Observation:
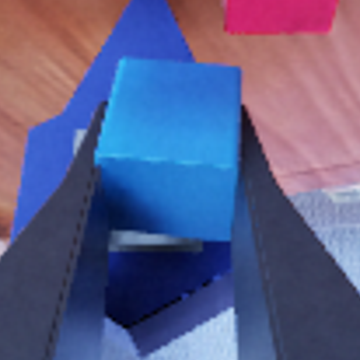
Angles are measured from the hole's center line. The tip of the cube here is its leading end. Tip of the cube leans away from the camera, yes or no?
No
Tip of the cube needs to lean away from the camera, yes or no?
Yes
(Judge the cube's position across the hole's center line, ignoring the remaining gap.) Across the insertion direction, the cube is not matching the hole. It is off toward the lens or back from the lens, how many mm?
Toward the lens, 6.2 mm.
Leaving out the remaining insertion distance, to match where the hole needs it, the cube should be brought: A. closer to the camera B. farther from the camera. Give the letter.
B
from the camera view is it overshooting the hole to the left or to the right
to the right
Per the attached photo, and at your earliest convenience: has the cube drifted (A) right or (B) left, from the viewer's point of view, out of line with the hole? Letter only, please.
A
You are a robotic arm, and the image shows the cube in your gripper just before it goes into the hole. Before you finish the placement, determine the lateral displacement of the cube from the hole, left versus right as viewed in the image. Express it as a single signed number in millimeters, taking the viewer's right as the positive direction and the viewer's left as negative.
+9.8 mm
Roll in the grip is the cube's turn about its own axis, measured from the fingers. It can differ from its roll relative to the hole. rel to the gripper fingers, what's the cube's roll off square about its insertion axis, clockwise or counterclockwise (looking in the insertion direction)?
clockwise
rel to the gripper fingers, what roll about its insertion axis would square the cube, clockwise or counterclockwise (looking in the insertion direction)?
counterclockwise
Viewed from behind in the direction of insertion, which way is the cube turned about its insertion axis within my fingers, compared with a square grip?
Clockwise
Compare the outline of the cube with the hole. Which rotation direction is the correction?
Counterclockwise
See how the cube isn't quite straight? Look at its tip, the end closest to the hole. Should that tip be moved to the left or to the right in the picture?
Right
